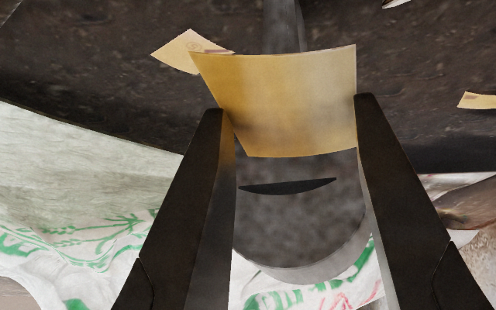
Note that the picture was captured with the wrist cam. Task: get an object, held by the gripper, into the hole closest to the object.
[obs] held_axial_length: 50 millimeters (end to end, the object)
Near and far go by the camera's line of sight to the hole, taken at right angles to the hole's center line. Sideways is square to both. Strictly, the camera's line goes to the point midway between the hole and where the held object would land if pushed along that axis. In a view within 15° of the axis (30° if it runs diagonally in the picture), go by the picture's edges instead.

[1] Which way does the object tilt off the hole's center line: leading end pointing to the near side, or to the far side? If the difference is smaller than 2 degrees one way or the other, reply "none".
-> none

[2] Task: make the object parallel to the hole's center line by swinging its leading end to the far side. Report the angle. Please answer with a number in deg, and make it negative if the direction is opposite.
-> 1

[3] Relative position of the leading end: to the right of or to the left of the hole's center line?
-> right

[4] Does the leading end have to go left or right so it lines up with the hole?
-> left

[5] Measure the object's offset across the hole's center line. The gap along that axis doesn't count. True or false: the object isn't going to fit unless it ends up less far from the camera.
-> False

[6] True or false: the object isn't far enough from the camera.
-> True
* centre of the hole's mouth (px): [286, 188]
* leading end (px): [302, 154]
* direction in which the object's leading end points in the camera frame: [0.24, 0.37, 0.90]
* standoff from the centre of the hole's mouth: 32.0 mm
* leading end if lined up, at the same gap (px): [264, 152]
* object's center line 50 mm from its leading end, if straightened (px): [258, 52]
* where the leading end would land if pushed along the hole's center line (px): [318, 190]
